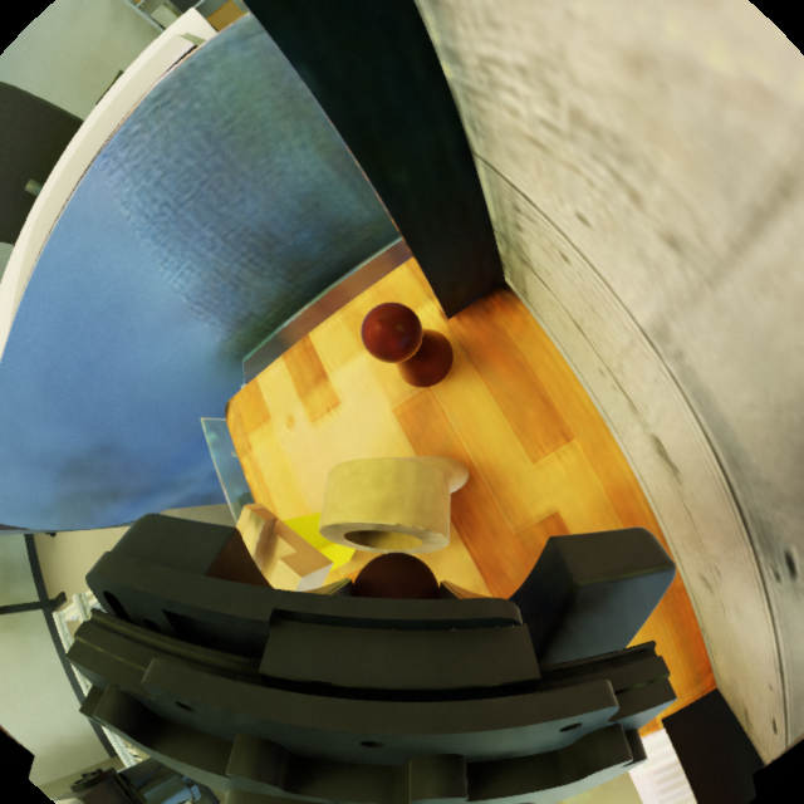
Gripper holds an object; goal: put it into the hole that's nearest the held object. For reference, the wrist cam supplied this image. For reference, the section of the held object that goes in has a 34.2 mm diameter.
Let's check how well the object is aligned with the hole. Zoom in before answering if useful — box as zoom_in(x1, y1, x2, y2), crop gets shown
zoom_in(290, 460, 490, 660)
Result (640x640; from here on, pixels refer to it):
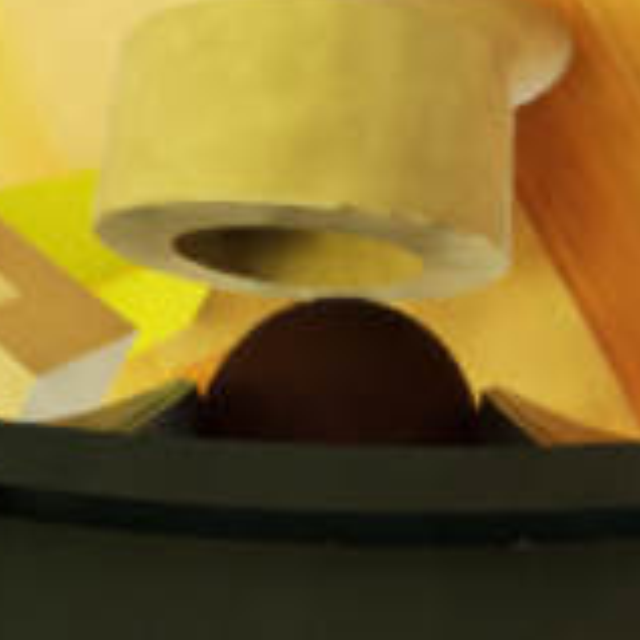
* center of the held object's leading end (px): (351, 298)
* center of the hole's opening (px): (298, 260)
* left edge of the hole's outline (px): (172, 247)
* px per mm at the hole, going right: 7.0
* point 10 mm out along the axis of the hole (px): (292, 326)
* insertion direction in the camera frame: [0.07, -0.82, 0.57]
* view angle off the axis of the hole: 77 deg
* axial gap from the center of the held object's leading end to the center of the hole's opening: 5.9 mm
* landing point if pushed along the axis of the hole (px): (354, 258)
